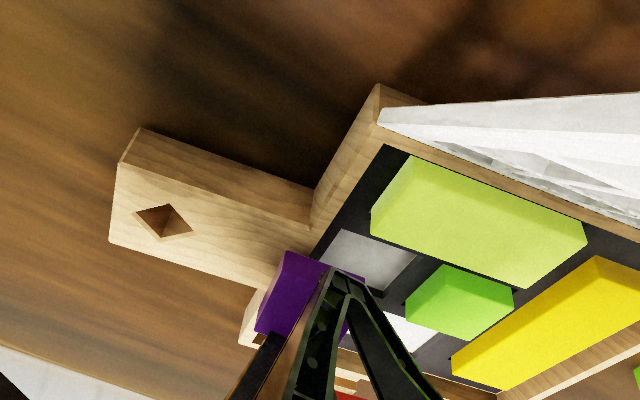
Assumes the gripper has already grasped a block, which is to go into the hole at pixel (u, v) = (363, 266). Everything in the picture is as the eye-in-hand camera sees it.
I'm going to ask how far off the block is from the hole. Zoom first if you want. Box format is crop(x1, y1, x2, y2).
crop(190, 50, 540, 400)
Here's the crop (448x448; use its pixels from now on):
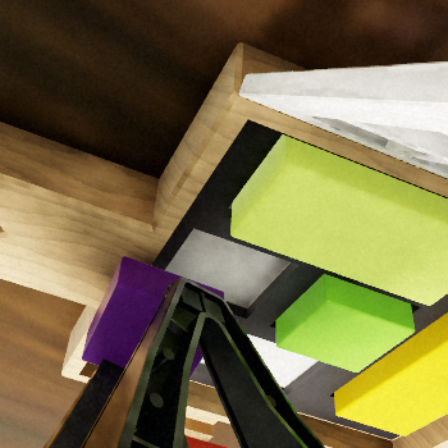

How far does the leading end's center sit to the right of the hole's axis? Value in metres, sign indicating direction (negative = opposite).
-0.0167

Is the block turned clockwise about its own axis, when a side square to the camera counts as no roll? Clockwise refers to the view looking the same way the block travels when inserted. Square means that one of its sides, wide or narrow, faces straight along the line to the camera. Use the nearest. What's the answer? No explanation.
Yes

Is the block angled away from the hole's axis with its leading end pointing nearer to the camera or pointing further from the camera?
Further

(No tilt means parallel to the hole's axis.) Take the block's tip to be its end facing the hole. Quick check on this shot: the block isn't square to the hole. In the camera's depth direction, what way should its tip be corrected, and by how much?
Toward the camera, 15°

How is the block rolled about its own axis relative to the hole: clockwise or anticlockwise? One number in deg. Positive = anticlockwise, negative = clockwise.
1

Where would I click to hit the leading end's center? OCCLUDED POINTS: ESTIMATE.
(154, 310)

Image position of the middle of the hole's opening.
(222, 277)

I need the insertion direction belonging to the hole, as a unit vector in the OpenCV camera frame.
[0.11, -0.72, 0.68]

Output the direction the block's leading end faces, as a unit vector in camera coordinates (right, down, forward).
[0.06, -0.52, 0.85]

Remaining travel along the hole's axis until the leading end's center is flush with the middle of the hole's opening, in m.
0.0135 m

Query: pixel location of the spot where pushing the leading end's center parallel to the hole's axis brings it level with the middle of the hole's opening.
(160, 268)

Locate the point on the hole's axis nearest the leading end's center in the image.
(219, 320)
